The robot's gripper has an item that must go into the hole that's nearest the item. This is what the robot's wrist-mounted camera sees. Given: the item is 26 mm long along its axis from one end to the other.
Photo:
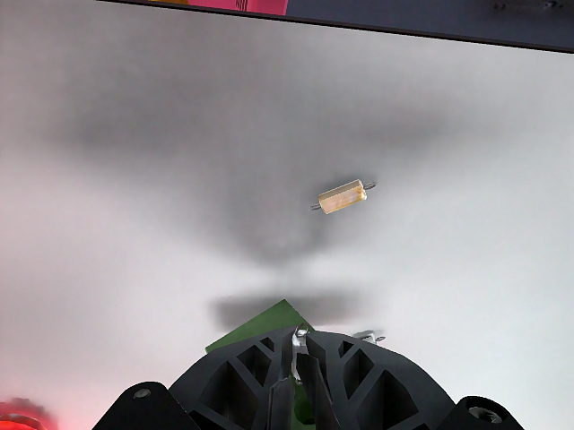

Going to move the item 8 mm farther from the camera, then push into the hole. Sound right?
Not yet. That move goes the wrong way. Tilt the item's tail end 7.6° left and 11.5° closer to the camera, pivoting on its leading end. Move the item 8 mm closer to the camera. Then slide it straight in.
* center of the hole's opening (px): (308, 409)
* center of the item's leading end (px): (302, 384)
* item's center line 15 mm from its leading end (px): (302, 350)
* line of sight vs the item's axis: 42.2°
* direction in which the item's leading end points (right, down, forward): [0.02, 0.93, 0.36]
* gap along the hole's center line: 2 mm
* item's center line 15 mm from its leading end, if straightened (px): (298, 359)
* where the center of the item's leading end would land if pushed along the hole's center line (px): (303, 387)
